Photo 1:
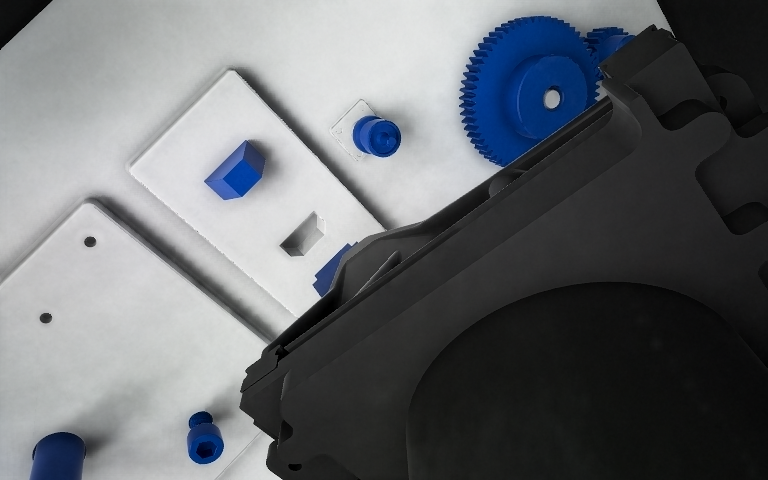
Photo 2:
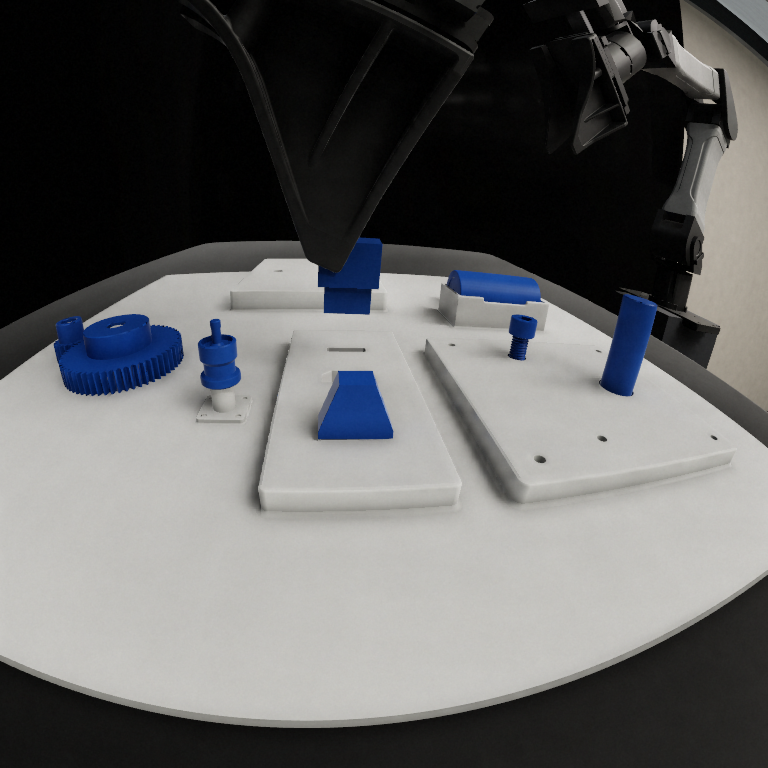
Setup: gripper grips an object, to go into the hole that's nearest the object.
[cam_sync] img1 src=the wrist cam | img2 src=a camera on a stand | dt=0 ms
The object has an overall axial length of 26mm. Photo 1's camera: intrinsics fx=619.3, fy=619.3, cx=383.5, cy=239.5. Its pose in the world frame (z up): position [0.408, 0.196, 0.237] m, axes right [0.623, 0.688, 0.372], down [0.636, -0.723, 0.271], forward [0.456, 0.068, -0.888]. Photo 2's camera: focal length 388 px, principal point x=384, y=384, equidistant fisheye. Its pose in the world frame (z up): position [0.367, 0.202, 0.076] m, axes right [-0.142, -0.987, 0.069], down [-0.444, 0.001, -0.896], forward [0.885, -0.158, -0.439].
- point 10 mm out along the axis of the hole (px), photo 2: x=348, y=350

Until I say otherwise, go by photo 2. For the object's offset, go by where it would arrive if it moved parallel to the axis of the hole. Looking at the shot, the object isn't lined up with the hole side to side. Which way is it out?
Left

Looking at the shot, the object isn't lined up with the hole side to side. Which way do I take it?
Right
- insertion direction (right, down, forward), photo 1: [-0.37, -0.27, 0.89]
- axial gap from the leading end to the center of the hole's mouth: 23.1 mm
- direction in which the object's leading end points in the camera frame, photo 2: [-0.09, 0.86, 0.50]

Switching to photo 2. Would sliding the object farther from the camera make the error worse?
Yes
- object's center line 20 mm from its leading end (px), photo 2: x=349, y=256
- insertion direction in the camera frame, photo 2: [-0.07, 0.90, 0.44]

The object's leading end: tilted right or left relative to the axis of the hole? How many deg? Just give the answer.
left, 0.7 deg
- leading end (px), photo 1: x=338, y=266
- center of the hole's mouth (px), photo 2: x=347, y=376
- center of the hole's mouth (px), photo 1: x=305, y=236

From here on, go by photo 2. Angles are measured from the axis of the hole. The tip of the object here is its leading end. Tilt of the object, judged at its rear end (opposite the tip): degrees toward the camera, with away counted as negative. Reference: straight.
4.3°

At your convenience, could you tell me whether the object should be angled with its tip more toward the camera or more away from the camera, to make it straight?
Toward
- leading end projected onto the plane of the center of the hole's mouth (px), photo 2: x=344, y=367
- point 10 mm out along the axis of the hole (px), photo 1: x=312, y=244
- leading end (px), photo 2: x=346, y=310
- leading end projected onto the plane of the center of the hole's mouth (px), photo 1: x=320, y=248

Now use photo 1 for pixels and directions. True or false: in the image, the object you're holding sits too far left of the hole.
False

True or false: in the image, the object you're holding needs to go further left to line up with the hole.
True
